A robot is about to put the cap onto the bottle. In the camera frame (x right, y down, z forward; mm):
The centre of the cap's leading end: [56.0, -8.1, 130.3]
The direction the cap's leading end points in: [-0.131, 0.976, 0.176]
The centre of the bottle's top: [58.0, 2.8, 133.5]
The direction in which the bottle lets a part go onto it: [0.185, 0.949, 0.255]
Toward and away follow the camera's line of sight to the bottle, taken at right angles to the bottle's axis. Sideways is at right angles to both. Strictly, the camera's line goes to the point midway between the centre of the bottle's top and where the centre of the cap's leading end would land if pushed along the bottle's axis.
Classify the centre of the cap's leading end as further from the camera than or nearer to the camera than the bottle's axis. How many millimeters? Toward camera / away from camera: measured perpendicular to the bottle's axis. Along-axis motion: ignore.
0 mm
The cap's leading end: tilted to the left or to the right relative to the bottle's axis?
left
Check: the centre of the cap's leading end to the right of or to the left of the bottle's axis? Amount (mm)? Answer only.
0 mm
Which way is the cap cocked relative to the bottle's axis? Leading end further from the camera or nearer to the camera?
nearer
